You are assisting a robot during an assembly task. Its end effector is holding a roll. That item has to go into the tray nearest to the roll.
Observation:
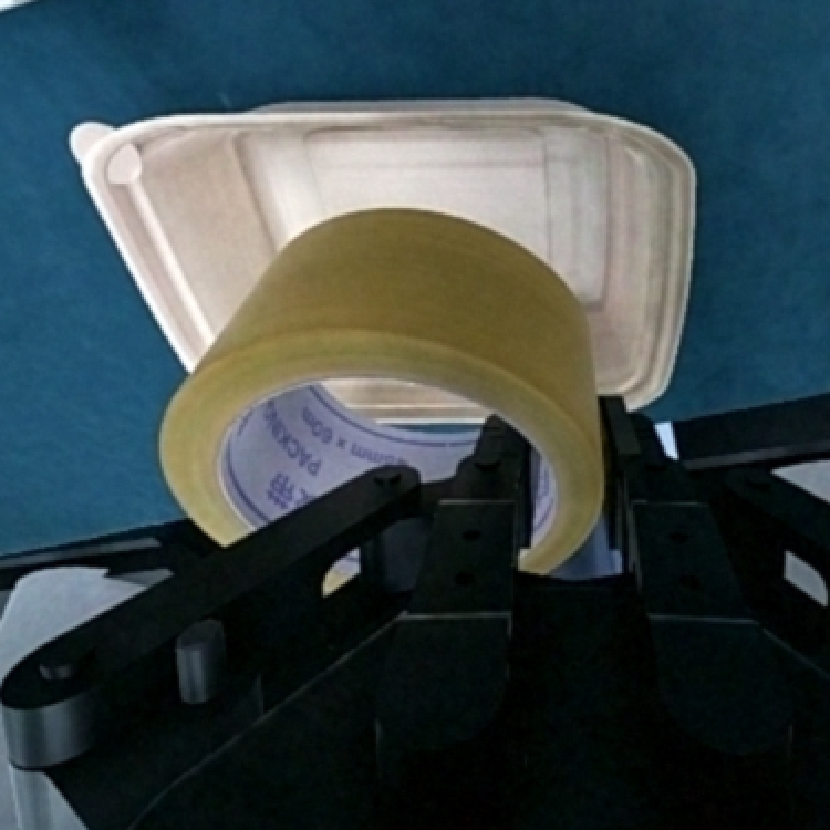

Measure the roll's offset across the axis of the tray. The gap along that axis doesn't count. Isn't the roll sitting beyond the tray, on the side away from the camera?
No
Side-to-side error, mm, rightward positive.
8.3 mm
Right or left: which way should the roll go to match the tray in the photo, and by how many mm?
Left, 8.3 mm
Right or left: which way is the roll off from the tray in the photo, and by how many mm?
Right, 8.3 mm
